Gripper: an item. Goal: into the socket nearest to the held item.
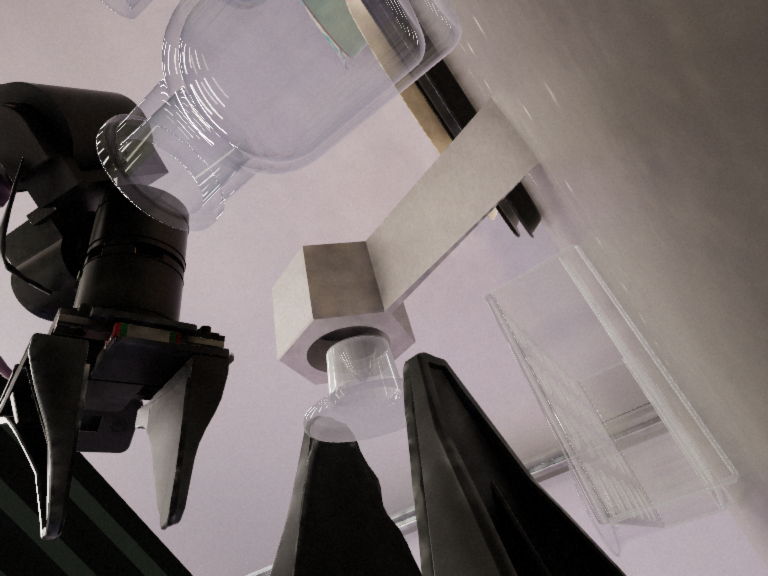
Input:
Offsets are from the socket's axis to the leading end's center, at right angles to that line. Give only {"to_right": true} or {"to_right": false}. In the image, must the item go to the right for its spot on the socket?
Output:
{"to_right": false}
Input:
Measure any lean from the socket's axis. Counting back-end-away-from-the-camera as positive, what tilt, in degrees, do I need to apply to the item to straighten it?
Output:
-5 degrees
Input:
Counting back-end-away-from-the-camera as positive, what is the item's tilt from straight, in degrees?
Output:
5 degrees
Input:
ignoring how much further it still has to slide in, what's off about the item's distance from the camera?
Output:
it's too close
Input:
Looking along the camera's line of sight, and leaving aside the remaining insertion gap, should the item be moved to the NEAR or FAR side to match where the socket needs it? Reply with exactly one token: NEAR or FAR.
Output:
FAR
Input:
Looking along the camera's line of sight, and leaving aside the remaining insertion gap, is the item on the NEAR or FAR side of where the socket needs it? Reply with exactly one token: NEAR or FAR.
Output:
NEAR
